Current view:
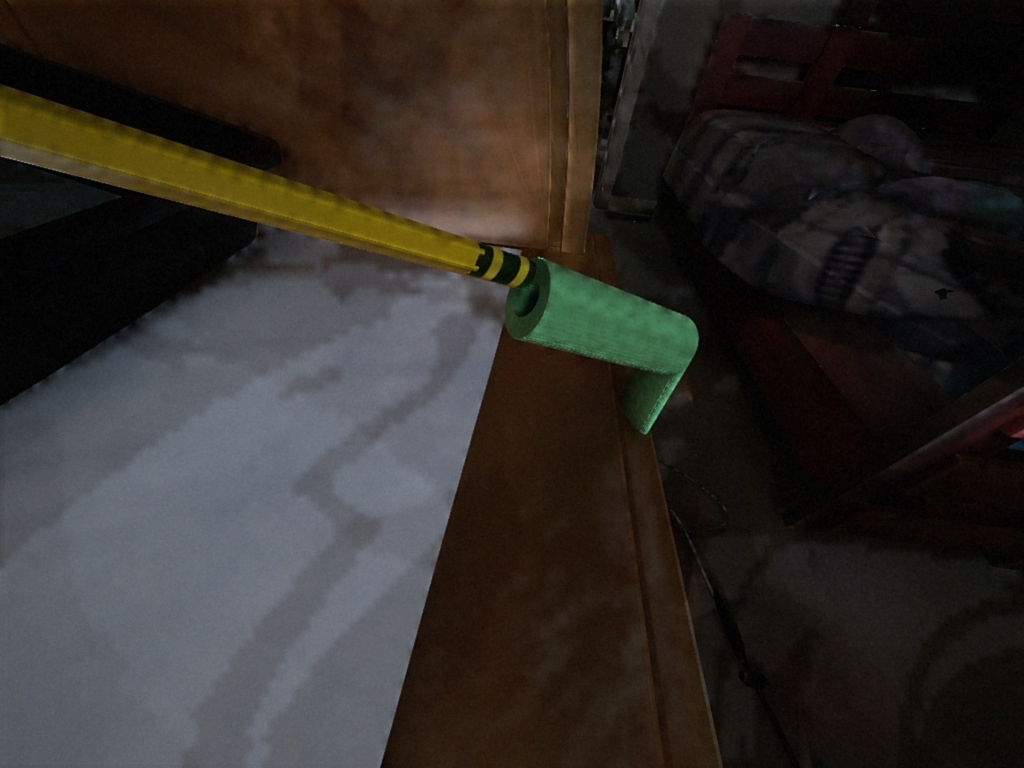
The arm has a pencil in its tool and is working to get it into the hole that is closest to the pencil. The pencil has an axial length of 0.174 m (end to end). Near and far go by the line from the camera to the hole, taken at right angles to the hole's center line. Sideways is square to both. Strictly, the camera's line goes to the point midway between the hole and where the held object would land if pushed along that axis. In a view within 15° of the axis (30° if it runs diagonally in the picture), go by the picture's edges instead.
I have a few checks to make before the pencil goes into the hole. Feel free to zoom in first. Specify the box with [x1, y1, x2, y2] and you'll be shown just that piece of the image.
[380, 180, 600, 400]
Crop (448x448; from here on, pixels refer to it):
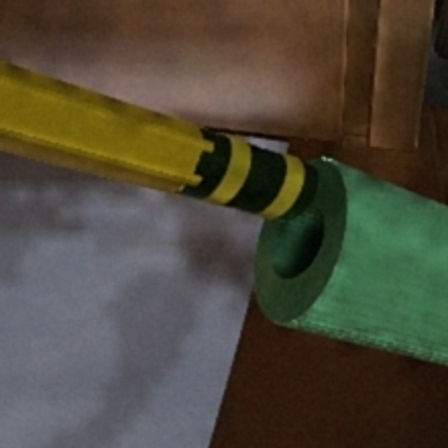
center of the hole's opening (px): (296, 241)
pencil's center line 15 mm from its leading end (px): (180, 157)
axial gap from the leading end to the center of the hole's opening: 2 mm
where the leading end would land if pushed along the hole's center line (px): (319, 199)
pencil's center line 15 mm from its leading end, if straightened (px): (174, 146)
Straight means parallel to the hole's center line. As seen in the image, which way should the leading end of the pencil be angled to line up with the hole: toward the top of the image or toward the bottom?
bottom
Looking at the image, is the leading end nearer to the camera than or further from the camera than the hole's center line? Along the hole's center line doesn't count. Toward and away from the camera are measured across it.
nearer
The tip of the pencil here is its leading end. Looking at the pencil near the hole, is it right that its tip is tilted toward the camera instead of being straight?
No
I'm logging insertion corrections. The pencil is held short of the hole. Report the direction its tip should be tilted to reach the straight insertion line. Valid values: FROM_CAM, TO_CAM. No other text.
TO_CAM
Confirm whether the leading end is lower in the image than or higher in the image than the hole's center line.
higher
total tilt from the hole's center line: 8 degrees
